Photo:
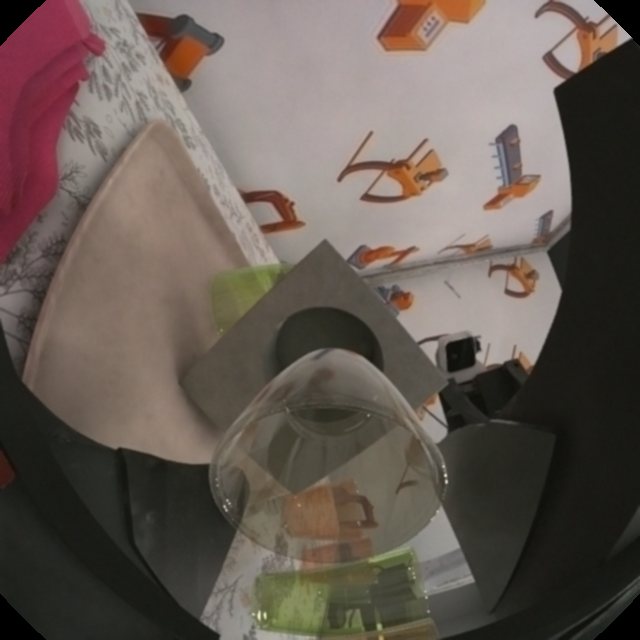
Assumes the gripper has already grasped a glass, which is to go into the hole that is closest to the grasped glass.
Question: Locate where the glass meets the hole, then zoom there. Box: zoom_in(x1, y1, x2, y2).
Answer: zoom_in(170, 300, 490, 620)
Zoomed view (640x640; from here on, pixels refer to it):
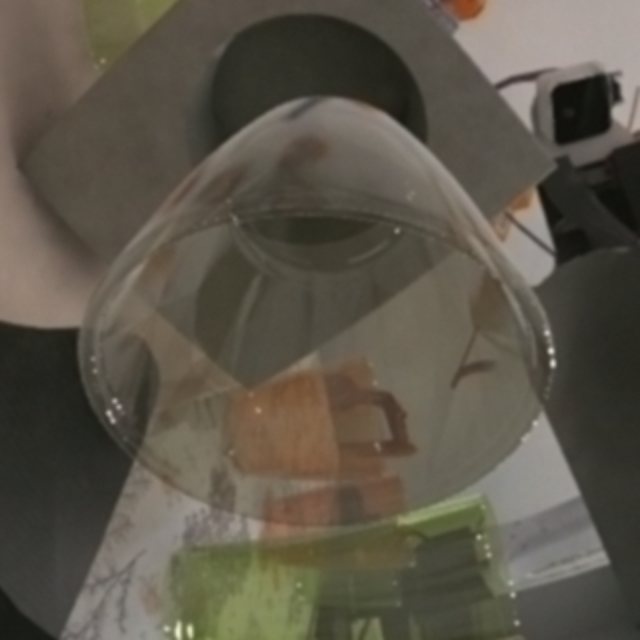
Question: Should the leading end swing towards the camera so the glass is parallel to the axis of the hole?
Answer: no
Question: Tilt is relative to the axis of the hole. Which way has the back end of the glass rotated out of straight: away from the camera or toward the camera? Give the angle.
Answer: Away from the camera, 3°
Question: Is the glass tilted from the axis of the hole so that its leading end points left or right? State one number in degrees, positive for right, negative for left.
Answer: 0
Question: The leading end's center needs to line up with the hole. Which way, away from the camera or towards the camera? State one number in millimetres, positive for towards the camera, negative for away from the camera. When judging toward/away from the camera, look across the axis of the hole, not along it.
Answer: 11
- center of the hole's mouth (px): (305, 136)
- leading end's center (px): (325, 190)
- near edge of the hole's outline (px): (313, 13)
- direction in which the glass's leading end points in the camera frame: [0.06, -0.20, 0.98]
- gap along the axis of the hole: 13 mm
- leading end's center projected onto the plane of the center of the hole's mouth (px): (326, 173)
